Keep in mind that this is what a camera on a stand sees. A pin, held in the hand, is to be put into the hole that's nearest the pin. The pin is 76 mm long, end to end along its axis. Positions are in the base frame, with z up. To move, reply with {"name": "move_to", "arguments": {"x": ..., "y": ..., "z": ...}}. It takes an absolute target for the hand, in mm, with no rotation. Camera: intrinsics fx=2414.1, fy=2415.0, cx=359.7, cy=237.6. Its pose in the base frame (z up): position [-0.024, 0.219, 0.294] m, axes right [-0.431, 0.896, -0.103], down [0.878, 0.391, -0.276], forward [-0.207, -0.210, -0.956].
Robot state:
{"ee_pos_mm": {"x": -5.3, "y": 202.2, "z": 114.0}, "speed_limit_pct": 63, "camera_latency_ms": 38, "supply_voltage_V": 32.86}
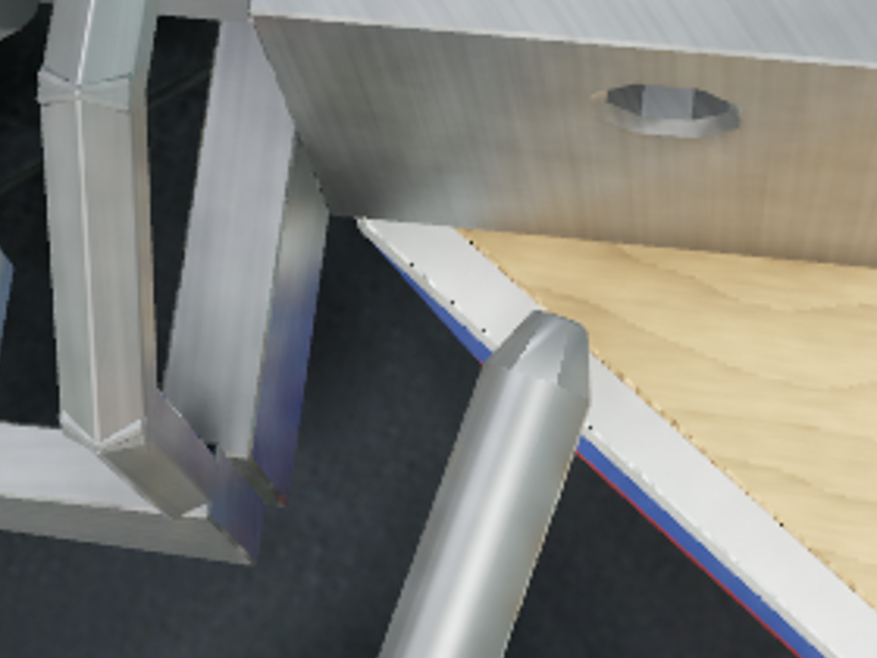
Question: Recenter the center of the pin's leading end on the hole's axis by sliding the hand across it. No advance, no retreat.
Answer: {"name": "move_to", "arguments": {"x": -7.1, "y": 207.8, "z": 111.4}}

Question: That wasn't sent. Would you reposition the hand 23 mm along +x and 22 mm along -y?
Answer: {"name": "move_to", "arguments": {"x": 17.7, "y": 180.2, "z": 114.0}}
